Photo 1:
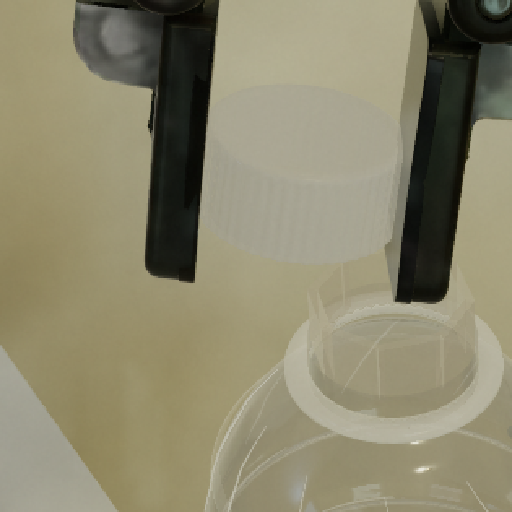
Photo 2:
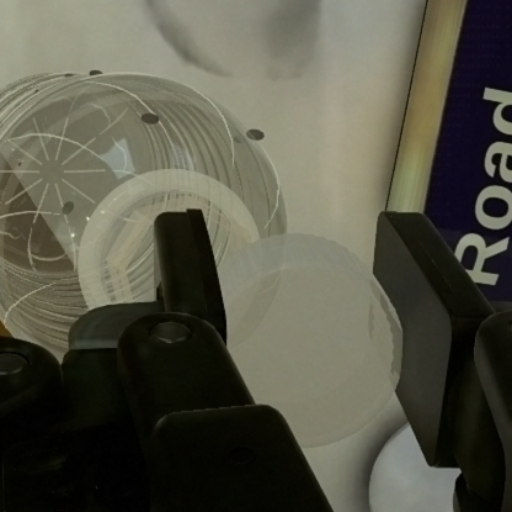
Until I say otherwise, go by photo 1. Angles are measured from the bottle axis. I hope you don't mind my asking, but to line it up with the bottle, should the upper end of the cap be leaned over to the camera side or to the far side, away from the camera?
Camera side

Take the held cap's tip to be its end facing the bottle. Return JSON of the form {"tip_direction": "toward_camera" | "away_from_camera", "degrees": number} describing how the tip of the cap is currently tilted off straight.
{"tip_direction": "toward_camera", "degrees": 7}

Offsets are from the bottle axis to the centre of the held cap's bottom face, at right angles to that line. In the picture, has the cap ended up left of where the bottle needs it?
Yes

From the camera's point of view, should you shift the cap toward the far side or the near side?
The near side

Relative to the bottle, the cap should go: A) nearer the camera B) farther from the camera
A

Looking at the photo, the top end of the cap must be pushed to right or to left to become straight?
left

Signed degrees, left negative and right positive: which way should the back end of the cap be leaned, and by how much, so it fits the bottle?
-10°

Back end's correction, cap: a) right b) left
b
